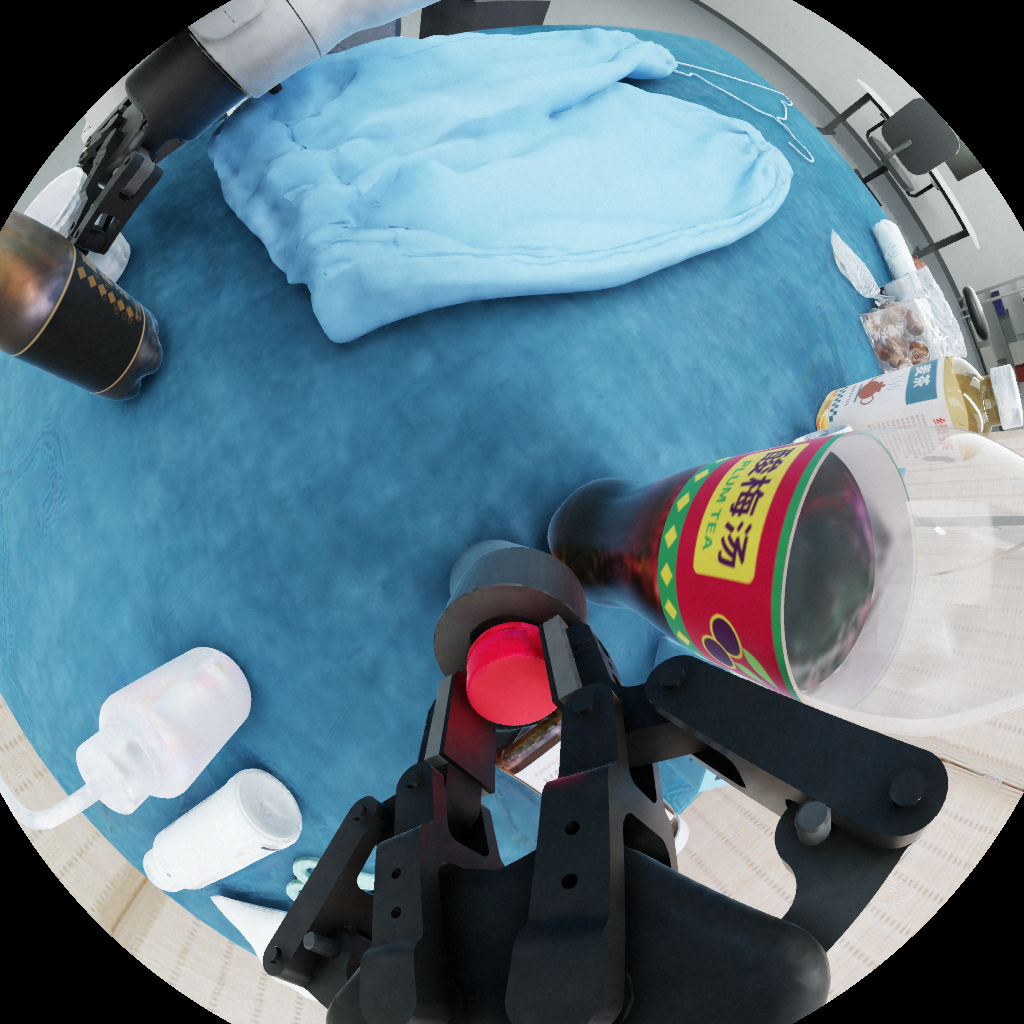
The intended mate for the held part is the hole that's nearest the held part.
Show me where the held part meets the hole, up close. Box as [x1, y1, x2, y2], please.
[400, 570, 590, 760]
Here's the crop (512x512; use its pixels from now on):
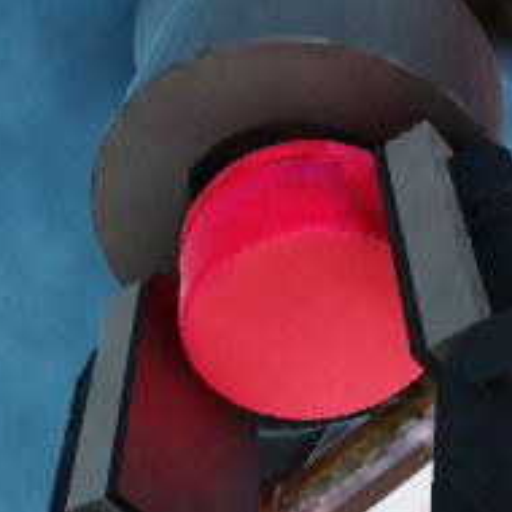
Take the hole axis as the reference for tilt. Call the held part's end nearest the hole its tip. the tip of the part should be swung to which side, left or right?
right
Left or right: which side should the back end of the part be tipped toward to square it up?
Left
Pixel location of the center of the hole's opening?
[299, 230]
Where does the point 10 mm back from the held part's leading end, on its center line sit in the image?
[314, 297]
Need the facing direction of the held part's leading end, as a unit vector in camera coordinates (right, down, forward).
[-0.05, -0.27, 0.96]
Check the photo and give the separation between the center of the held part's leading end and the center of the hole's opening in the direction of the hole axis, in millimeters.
3
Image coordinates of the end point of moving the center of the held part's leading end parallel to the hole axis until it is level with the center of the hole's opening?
[311, 231]
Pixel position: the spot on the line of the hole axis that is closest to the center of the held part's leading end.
[296, 245]
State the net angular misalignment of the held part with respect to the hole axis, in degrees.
9
